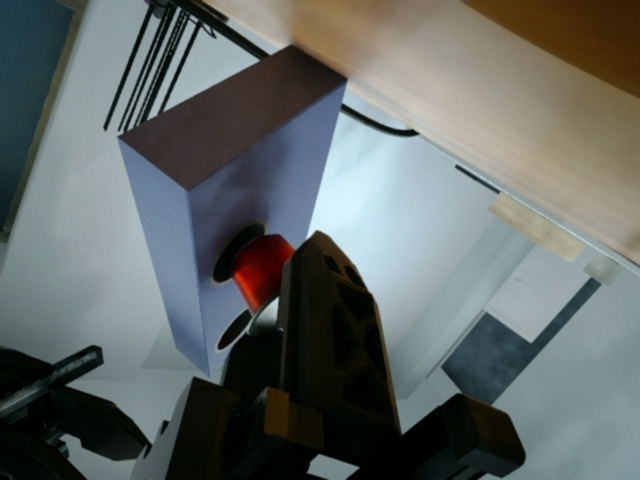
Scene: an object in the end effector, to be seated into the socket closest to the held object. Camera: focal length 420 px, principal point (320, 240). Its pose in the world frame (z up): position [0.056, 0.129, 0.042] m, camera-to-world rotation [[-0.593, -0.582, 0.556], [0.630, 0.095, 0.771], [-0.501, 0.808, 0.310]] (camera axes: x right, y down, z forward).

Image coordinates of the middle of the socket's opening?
(240, 253)
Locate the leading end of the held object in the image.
(250, 247)
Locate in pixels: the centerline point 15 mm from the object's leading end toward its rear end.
(273, 277)
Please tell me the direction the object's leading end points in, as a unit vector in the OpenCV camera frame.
[-0.61, -0.72, 0.34]
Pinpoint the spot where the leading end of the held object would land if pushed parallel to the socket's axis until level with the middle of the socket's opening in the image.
(246, 245)
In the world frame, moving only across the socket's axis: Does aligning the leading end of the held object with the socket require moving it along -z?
no
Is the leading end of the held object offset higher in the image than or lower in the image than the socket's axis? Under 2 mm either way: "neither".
higher
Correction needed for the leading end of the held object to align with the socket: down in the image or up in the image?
down
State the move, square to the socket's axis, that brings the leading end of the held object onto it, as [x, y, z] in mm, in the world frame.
[-0.7, -1.9, 3.4]
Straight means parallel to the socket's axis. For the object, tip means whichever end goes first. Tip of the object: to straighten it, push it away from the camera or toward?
Toward
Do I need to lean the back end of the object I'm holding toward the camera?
No.
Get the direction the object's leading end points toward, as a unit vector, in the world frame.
[0.97, -0.19, -0.17]
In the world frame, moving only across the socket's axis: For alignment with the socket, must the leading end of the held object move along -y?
yes
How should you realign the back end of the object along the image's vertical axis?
Tilt it up
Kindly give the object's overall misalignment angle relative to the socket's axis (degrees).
14°
